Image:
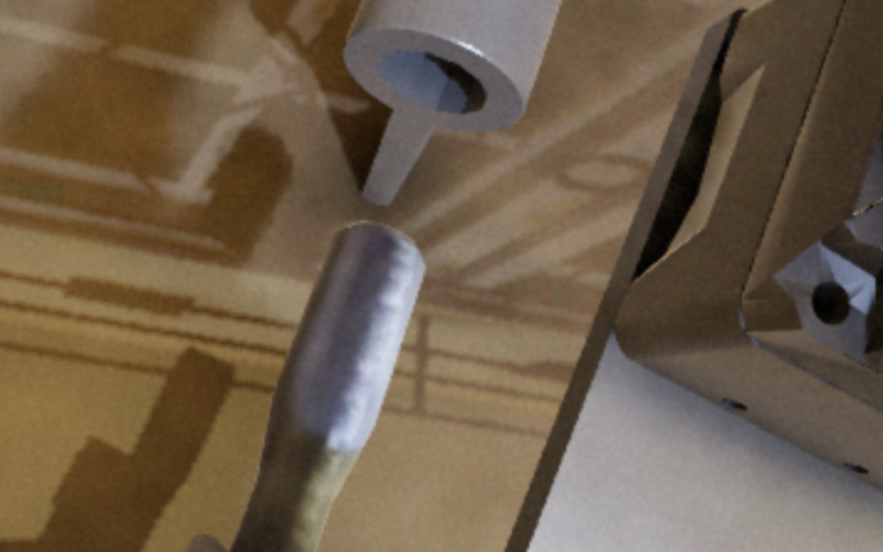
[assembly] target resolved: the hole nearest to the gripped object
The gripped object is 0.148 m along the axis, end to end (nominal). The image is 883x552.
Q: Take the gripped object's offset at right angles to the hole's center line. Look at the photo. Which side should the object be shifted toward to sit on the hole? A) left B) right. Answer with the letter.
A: A

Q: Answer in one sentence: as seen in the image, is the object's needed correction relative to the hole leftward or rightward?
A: Its needed correction is leftward.

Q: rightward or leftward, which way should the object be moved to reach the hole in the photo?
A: leftward

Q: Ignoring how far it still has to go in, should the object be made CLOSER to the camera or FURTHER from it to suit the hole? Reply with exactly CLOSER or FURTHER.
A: FURTHER

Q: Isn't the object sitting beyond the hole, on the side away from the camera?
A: No

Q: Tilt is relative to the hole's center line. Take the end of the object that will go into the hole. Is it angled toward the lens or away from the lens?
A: Away from the lens
